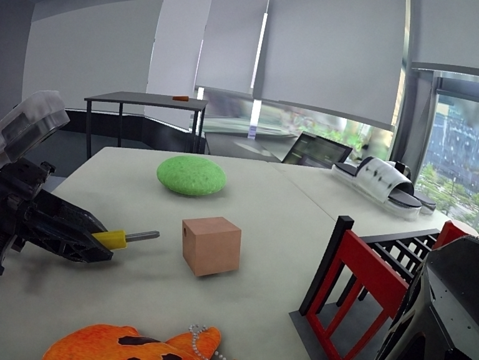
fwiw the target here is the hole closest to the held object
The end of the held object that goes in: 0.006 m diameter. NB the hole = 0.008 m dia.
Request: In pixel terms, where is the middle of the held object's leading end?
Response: (159, 233)
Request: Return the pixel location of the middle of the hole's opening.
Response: (185, 232)
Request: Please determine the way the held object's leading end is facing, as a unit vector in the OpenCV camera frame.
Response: [0.92, -0.12, 0.37]
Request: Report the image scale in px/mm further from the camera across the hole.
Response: 0.3
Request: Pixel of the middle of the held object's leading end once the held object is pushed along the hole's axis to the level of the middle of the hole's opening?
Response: (184, 231)
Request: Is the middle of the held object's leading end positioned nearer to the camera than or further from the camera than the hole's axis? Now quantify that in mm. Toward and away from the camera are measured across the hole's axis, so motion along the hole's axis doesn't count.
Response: Can't tell exactly from this view: probably between 3.0 mm nearer and 11.0 mm further. I'd look again from closer, or from another side.
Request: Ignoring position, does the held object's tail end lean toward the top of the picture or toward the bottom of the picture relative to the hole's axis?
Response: Down
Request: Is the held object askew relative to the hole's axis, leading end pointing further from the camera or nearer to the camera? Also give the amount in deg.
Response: 8° nearer
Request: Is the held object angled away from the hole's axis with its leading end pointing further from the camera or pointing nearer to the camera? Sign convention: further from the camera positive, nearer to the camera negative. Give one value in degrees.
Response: -8
